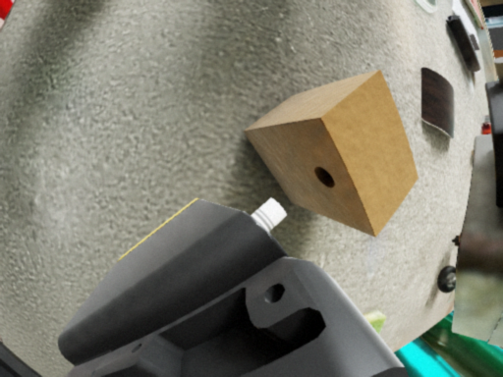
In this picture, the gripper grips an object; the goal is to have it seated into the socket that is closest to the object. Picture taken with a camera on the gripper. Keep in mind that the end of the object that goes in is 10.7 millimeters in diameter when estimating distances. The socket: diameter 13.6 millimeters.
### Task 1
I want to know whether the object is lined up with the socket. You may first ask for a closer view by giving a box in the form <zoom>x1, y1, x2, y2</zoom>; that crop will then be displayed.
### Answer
<zoom>260, 130, 370, 240</zoom>
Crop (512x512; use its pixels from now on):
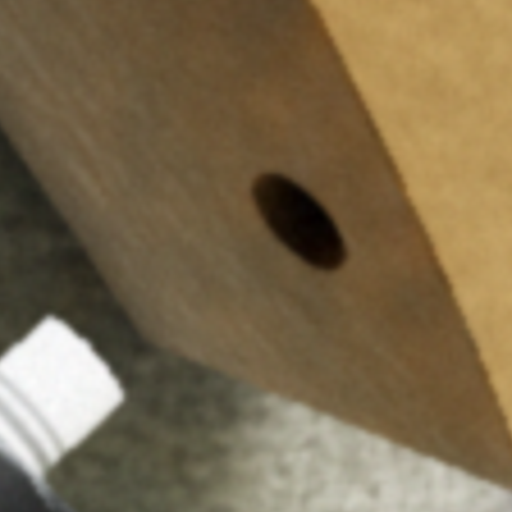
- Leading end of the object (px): (83, 361)
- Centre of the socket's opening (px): (298, 222)
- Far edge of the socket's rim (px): (278, 239)
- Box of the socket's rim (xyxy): [251, 172, 345, 270]
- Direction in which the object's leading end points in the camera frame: [0.75, -0.63, 0.19]
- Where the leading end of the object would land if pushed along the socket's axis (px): (284, 174)
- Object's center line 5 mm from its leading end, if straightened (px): (45, 395)
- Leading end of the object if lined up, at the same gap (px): (106, 404)
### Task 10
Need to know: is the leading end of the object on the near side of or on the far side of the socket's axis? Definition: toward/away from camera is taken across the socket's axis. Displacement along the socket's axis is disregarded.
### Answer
Near side
